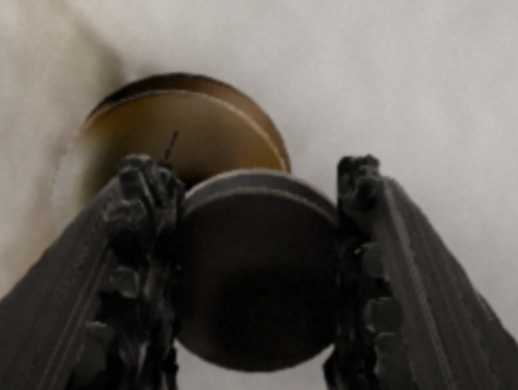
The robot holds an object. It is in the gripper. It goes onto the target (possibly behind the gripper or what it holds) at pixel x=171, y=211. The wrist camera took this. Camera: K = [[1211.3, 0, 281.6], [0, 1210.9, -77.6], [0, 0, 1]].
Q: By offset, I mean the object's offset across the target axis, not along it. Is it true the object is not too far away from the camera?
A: Yes
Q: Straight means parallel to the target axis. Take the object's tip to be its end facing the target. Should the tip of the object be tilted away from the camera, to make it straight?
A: Yes
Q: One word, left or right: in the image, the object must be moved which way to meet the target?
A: left
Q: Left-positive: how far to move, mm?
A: 8 mm
